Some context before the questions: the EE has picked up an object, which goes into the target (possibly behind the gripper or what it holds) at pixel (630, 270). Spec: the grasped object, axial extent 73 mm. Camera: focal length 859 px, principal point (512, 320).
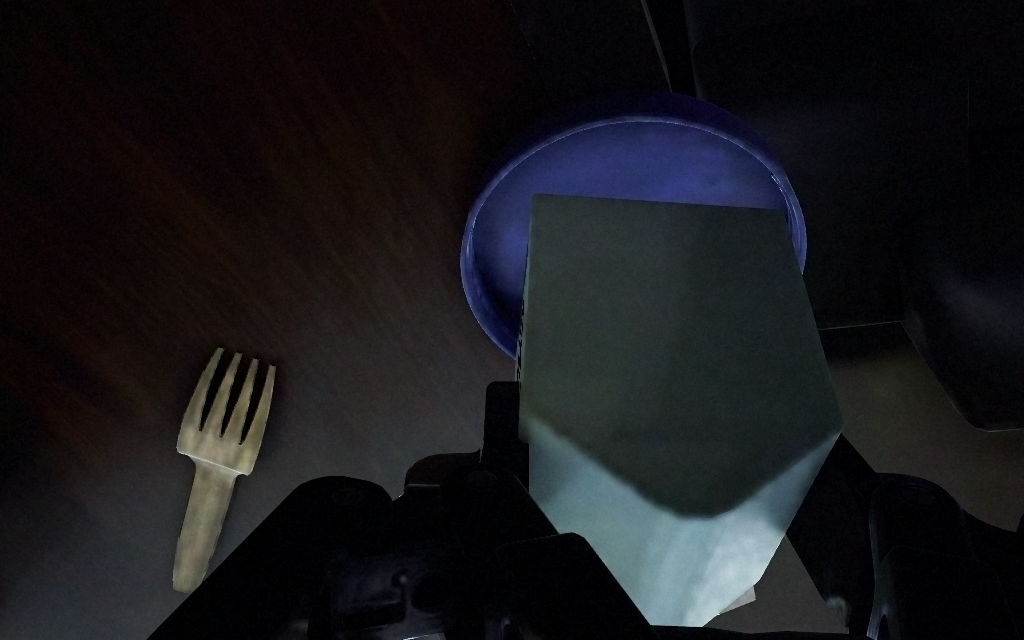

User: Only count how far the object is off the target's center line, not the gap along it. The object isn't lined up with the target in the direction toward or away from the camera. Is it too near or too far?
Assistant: Too near

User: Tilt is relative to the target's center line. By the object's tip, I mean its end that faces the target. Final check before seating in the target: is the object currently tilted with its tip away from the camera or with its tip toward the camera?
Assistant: It is tilted with its tip 6° toward the camera.

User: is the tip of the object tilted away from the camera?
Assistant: no

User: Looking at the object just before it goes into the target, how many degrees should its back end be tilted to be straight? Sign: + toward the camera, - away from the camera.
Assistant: +6°
